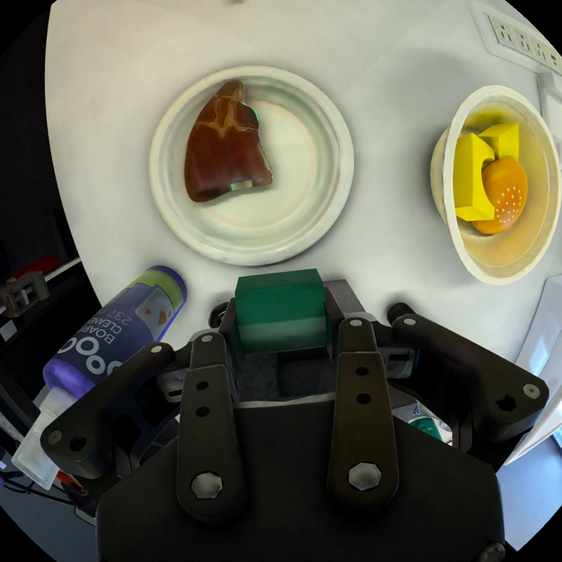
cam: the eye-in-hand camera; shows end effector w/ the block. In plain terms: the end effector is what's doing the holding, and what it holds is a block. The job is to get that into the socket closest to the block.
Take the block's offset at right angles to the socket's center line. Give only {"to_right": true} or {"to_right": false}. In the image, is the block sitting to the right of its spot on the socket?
{"to_right": false}
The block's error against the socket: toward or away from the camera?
Away
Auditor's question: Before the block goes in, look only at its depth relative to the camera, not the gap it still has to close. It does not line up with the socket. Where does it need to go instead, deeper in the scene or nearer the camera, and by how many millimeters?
Nearer the camera, 14.9 mm
